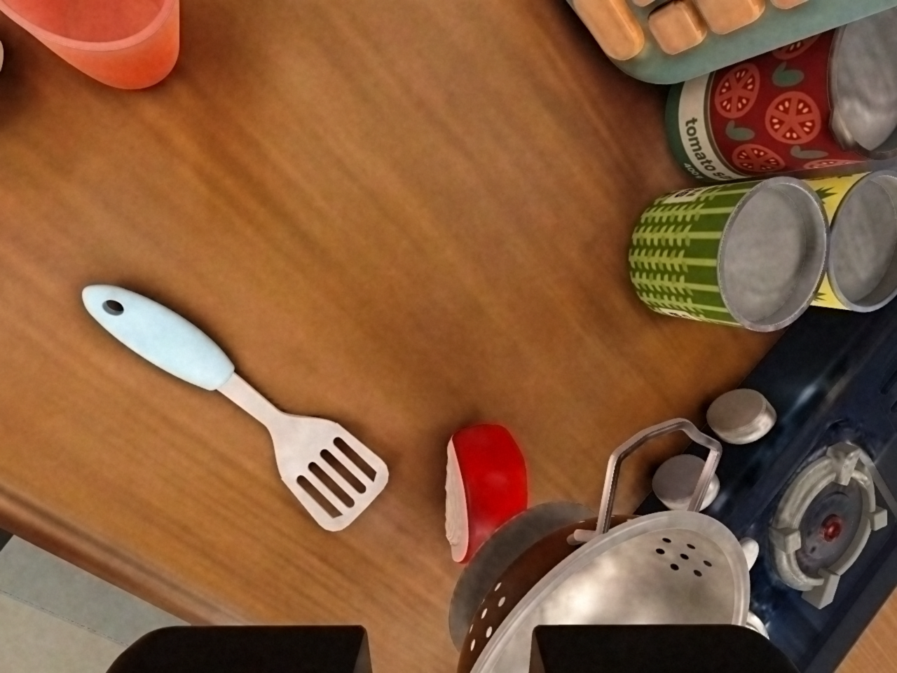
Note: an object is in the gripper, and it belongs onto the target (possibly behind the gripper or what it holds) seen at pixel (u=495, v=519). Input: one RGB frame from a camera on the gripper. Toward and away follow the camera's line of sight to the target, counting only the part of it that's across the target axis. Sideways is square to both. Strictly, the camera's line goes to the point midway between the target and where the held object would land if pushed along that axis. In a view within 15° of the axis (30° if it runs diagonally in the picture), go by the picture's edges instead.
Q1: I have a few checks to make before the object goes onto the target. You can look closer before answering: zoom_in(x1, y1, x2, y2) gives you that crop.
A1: zoom_in(330, 383, 620, 673)
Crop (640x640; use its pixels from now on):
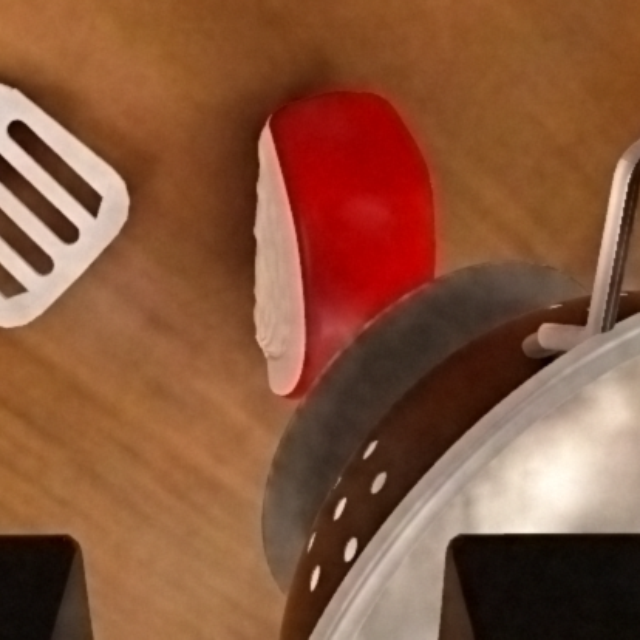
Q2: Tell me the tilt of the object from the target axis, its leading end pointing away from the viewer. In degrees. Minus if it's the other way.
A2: -7
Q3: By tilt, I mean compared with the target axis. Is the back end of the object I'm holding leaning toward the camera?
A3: No.
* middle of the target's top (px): (365, 300)
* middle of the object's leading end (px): (447, 445)
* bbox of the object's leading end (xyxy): [259, 258, 610, 626]
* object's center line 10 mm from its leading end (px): (489, 495)
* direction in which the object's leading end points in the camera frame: [-0.43, -0.26, 0.86]
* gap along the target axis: 39 mm
